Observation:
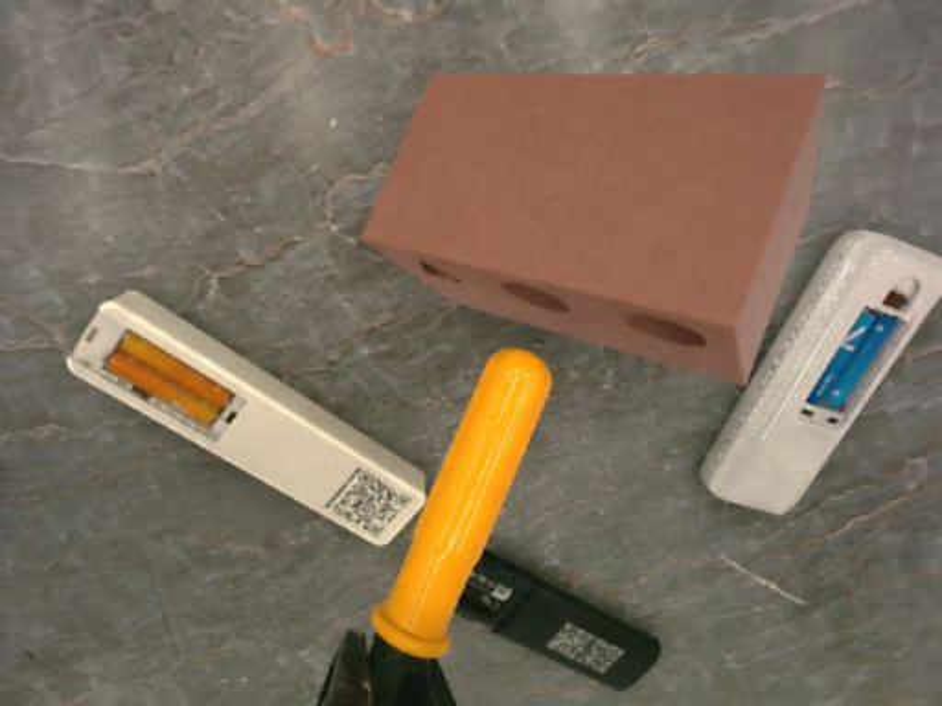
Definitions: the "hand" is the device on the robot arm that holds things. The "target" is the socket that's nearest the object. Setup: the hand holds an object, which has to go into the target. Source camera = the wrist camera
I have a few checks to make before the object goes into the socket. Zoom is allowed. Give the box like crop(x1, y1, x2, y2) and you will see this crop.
crop(390, 250, 740, 600)
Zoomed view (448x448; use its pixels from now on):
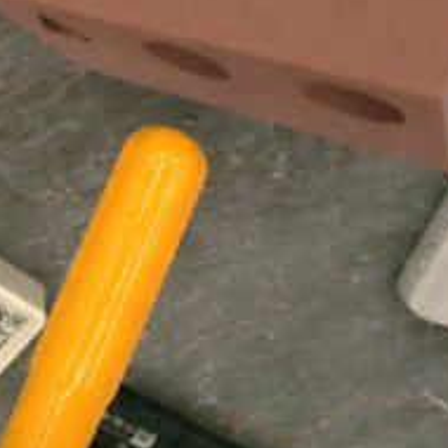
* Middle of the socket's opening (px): (186, 60)
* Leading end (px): (177, 131)
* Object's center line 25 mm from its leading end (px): (126, 251)
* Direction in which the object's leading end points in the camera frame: [0.40, -0.91, 0.10]
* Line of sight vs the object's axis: 81.9 degrees
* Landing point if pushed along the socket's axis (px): (201, 69)

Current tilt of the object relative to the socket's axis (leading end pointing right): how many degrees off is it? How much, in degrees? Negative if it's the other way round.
+1.6
